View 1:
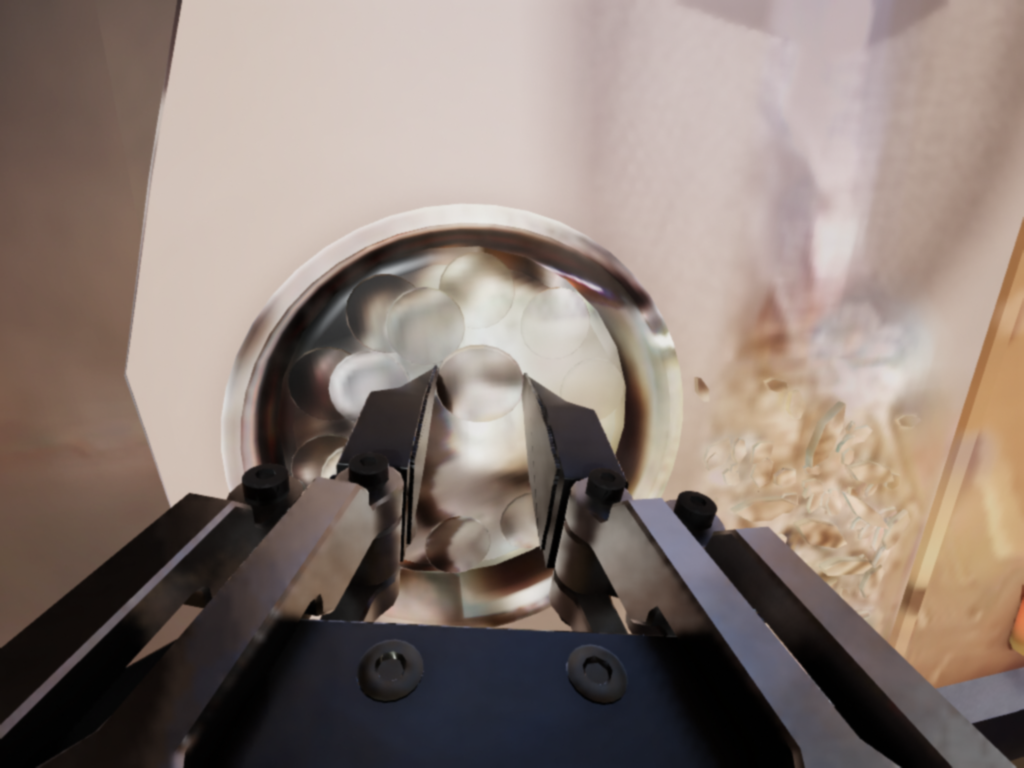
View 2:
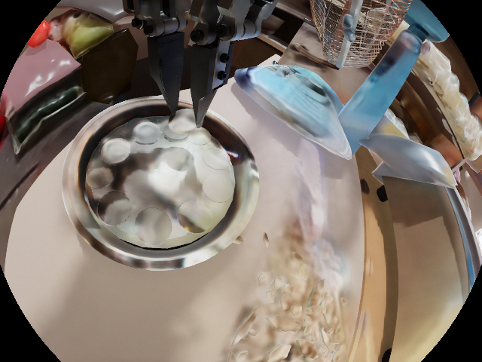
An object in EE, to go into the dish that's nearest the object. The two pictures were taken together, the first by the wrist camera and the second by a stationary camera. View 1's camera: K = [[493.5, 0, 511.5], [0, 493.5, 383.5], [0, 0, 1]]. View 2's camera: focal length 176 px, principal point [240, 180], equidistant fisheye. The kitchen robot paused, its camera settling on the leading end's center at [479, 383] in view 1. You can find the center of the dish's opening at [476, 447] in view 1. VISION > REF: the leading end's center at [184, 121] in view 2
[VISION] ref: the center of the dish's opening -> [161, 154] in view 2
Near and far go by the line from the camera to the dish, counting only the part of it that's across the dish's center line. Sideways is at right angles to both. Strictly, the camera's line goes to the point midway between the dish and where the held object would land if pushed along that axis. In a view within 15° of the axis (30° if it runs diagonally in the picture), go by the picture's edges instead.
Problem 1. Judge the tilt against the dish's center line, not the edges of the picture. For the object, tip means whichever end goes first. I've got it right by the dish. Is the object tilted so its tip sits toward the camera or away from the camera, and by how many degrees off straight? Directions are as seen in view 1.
Tip toward the camera, 9.0°
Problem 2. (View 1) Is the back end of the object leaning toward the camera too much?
No
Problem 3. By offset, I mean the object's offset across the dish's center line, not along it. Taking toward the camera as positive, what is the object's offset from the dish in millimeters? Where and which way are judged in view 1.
24.5 mm
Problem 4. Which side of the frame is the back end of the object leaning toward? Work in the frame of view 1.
Left
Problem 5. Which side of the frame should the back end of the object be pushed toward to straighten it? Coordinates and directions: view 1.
Right
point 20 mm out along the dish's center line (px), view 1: [487, 475]
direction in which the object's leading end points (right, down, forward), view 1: [-0.05, -0.52, 0.85]
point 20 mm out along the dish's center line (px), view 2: [163, 133]
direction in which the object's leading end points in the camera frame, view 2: [-0.14, 0.43, 0.89]
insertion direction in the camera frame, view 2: [-0.39, 0.52, 0.76]
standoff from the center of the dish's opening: 13.6 mm
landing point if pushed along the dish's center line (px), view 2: [182, 134]
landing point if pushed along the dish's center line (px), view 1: [472, 370]
